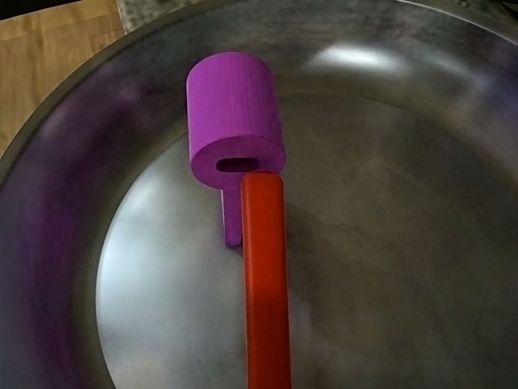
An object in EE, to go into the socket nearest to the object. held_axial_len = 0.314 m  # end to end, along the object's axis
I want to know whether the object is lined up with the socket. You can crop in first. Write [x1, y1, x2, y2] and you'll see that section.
[150, 100, 320, 270]
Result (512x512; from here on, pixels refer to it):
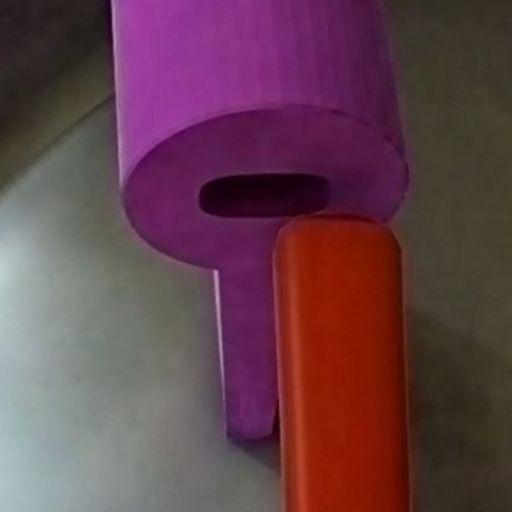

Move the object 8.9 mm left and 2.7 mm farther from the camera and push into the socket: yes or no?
No. Tilt the object's rear end 4 degrees right and 4 degrees farther from the camera, pivoting on its leading end. Then make that move, and push it straight in.

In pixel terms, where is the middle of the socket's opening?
(266, 196)

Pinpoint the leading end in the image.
(336, 221)

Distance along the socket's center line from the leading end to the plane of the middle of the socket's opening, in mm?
7.2 mm

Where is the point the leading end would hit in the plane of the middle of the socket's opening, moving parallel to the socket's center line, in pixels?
(330, 176)
